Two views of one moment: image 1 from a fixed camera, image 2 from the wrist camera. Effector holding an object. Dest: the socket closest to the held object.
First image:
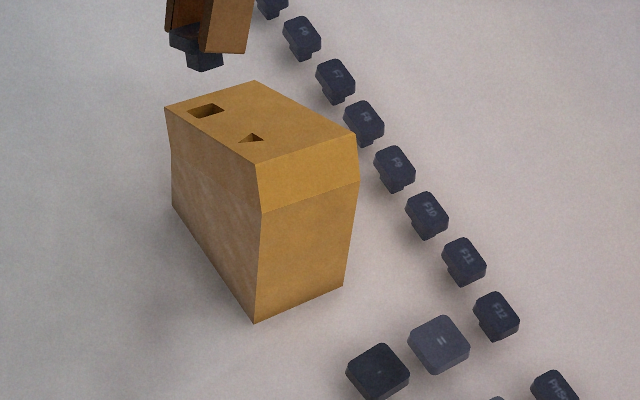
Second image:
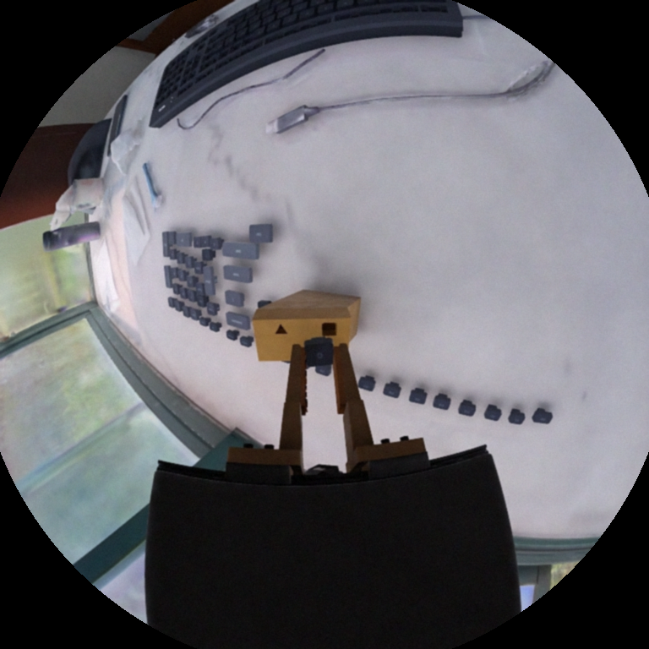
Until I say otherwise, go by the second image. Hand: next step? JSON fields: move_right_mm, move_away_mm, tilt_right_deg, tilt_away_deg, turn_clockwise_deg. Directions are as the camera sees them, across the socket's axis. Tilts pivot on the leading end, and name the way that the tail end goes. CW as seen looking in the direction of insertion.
{"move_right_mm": 7.6, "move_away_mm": 2.0, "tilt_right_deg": 0, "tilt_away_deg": 0, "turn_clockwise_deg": 6}
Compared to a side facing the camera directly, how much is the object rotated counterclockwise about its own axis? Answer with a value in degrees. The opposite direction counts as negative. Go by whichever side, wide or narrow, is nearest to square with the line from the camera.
2
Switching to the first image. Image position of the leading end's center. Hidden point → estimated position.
(205, 65)
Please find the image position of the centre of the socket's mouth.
(205, 110)
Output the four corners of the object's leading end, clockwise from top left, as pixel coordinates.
(186, 66), (209, 58), (224, 64), (201, 72)
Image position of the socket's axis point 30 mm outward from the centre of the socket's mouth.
(191, 19)
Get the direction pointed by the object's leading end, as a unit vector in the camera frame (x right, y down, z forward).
[0.10, 0.90, 0.42]
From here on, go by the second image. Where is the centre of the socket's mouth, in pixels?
(329, 329)
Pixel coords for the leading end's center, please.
(318, 343)
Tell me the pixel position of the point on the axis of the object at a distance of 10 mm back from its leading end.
(319, 353)
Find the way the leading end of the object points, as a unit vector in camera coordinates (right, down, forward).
[-0.07, -0.49, 0.87]
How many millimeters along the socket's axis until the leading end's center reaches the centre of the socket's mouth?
17.3 mm
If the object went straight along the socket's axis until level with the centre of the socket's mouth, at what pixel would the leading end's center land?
(317, 328)
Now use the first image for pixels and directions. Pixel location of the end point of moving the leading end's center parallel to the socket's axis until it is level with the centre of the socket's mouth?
(213, 118)
